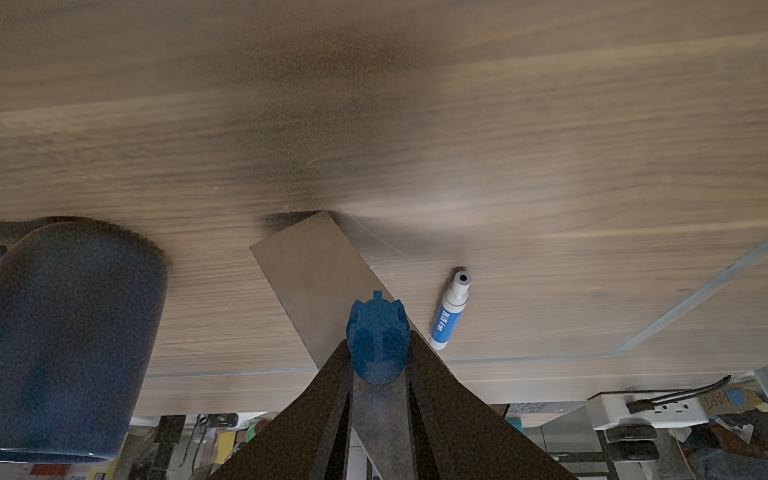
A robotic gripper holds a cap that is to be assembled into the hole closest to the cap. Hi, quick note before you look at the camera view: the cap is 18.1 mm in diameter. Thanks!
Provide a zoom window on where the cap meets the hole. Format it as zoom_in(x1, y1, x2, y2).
zoom_in(290, 270, 490, 470)
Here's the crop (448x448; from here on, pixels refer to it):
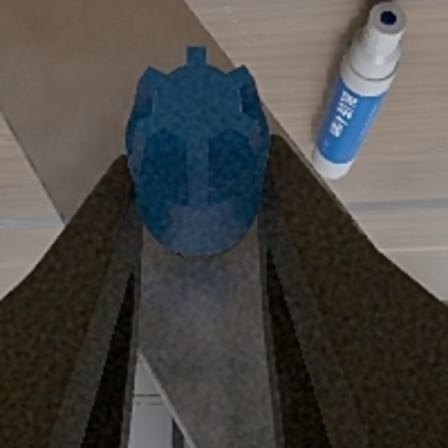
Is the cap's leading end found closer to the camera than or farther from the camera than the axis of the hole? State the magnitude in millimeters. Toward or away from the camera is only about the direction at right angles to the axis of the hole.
6 mm closer
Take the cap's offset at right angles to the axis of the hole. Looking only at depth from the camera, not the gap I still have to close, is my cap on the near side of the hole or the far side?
It's on the near side.
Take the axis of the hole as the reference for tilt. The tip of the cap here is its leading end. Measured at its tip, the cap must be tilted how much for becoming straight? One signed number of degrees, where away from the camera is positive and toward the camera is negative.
+4.3°
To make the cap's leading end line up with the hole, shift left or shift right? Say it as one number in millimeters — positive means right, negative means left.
0
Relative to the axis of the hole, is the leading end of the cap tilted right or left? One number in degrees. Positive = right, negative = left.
+0.4
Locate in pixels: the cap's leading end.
[198, 193]
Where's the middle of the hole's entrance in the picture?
[199, 200]
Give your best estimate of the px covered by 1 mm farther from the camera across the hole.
5.8
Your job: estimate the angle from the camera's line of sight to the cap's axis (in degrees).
21.2
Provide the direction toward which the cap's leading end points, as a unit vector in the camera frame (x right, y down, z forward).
[-0.01, 0.64, 0.77]
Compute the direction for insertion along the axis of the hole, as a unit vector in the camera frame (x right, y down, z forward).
[-0.01, 0.58, 0.82]
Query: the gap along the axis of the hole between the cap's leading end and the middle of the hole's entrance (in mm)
24
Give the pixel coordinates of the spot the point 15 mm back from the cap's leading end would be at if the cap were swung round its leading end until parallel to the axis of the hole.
[198, 158]
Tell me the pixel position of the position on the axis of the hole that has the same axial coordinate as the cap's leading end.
[199, 151]
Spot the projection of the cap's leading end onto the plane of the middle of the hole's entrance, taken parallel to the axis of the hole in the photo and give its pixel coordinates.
[198, 237]
